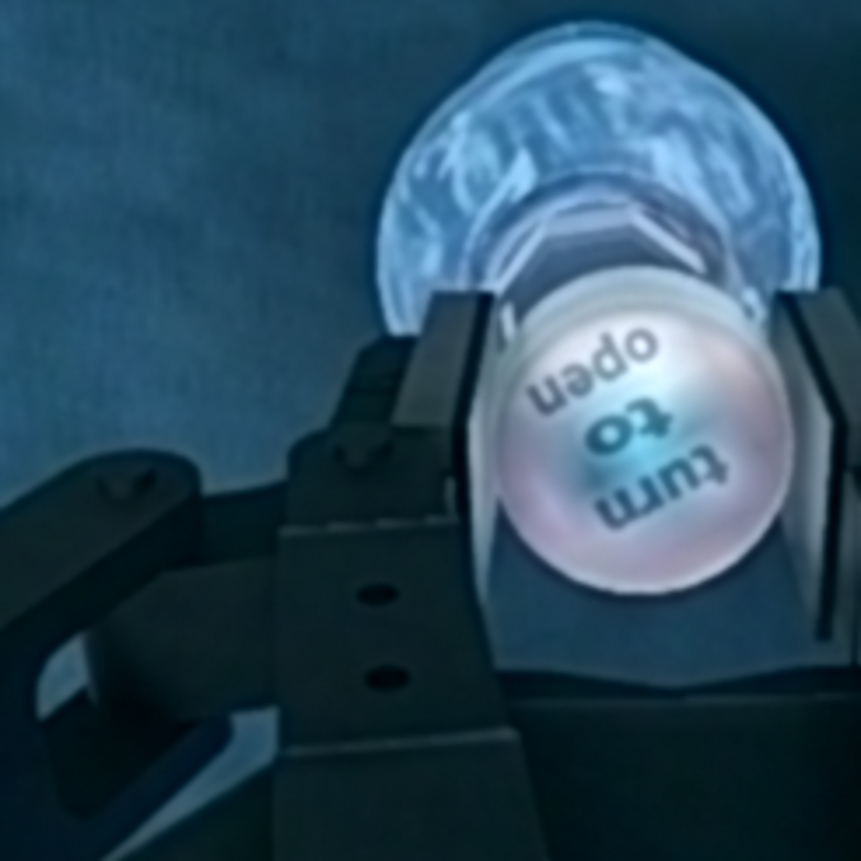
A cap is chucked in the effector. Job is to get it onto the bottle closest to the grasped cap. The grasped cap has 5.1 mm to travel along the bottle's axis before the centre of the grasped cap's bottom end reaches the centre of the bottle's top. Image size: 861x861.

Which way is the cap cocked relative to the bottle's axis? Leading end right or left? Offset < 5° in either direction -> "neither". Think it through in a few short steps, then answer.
Leading end at (636, 410)
10 mm back along its center line: (640, 435)
If it were straight, that would be at (640, 438)
The difference has a component of 0.3 px left
At about 10.06 px/mm, that's 0.3 / 10.06 = 0.0 mm
Its rear end leans asin(0.0 / 10) = 0° that way
Final answer: neither
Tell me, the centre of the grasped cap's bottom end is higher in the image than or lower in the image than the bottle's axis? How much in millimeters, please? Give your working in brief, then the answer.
Leading end at (636, 410), bottle at (604, 337)
Gap along the axis ≈ 5.1 mm
Pushed straight on, it lands at (634, 397)
Its miss has a component of 59.9 px toward the bottom of the picture
Scale that way ≈ 8.9 px/mm
Offset = 59.9 / 8.9 = 6.7 mm
Final answer: Lower, 6.7 mm
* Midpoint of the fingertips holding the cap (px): (637, 397)
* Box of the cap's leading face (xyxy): [490, 266, 781, 548]
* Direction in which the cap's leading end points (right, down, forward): [-0.01, -0.13, 0.99]
